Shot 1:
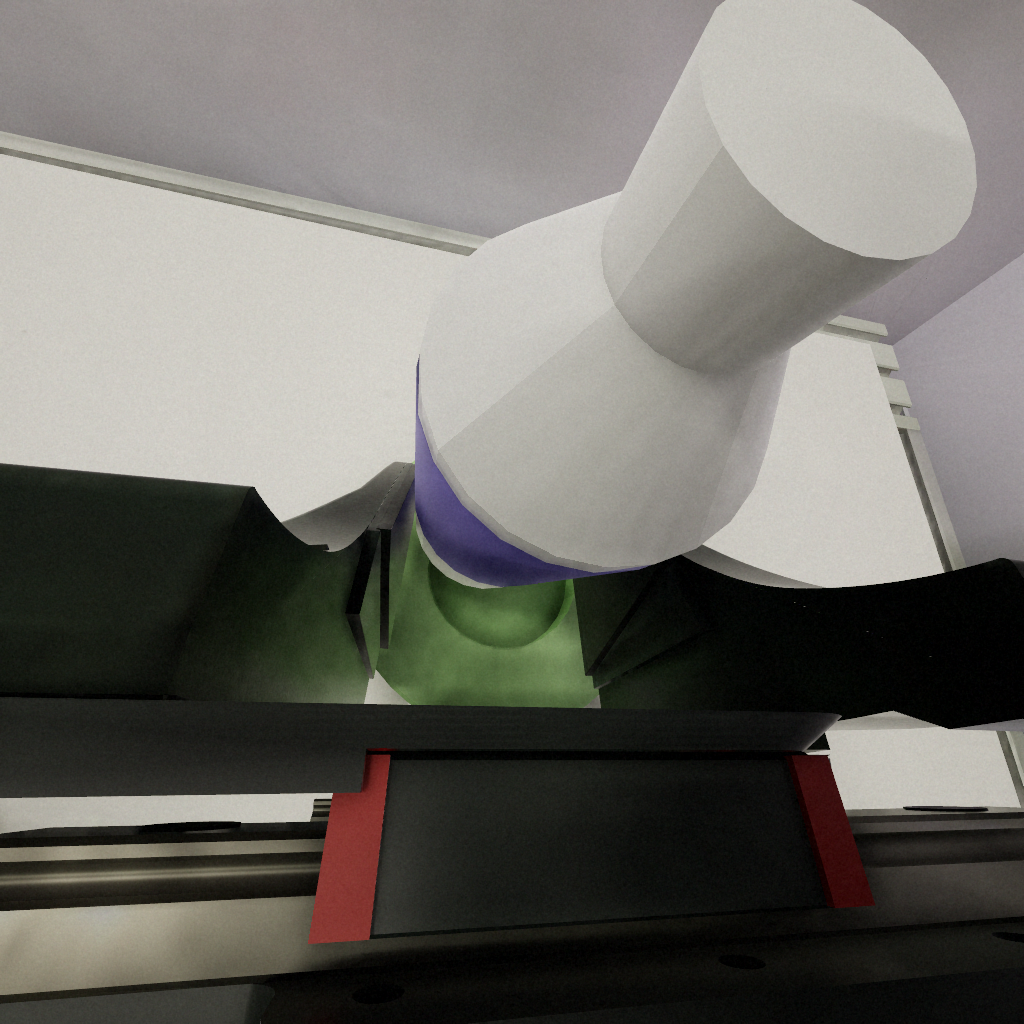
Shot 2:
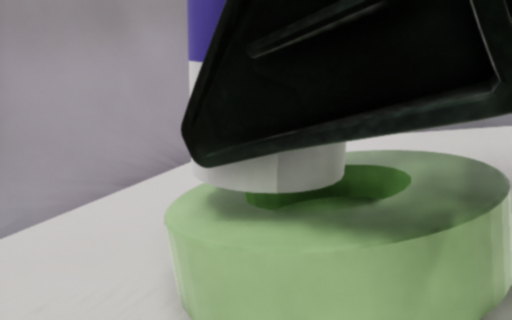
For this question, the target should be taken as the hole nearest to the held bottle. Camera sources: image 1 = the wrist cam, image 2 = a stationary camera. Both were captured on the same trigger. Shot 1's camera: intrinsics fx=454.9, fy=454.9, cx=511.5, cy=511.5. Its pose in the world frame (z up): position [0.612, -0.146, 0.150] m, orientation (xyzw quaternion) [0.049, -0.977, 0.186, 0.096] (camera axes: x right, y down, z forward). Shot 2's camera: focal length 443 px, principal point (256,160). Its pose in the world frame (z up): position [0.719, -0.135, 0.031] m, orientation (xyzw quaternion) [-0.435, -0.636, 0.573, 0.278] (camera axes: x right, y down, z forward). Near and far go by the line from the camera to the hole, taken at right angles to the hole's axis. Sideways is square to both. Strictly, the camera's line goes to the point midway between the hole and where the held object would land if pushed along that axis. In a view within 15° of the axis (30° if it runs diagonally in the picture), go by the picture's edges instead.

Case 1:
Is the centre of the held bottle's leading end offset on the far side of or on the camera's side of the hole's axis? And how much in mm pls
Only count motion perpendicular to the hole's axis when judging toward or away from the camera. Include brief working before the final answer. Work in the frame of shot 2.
Shot 2: lower end at (267,168), hole at (324,184)
Shot 1: lower end at (487,517), hole at (504,569)
Let g be the gap along the axis, d the offset away from shot 2's camera, and s the offset to the right in shot 2
s ≈ -18.2 mm
In shot 2 it looks 7.3 mm out along the axis: 0.97 g + 0.26 d + 0.02 s = 7.3
In shot 1 it looks 10.3 mm out along the axis: 0.3 g + 0.81 d - 0.49 s = 10.3
Solving: g = 8.3 mm, d = -1.4 mm
Answer: camera's side, 1.4 mm
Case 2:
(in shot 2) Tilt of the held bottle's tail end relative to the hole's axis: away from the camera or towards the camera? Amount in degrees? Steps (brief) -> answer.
If it were straight, the held bottle would be seen about 78° from end-on
It's seen about 74° from end-on
Its tail end leans 78 - 74 = 4° towards the camera, so its lower end points away from the camera
Answer: towards, 4°
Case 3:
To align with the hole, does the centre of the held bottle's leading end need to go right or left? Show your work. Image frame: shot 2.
Lower end at (267,168), hole at (324,184)
Gap along the axis ≈ 8.2 mm
Pushed straight in, it lands at (270,192)
Its miss has a component of 54.7 px left
Scale that way ≈ 3.0 px/mm
Offset = 54.7 / 3.0 = 18.2 mm
Answer: right
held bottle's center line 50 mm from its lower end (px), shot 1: (518,482)
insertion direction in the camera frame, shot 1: [-0.21, 0.35, 0.91]
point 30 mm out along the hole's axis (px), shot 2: (314,94)
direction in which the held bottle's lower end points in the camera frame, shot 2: [-0.01, 0.97, 0.25]
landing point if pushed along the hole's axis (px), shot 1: (483,525)
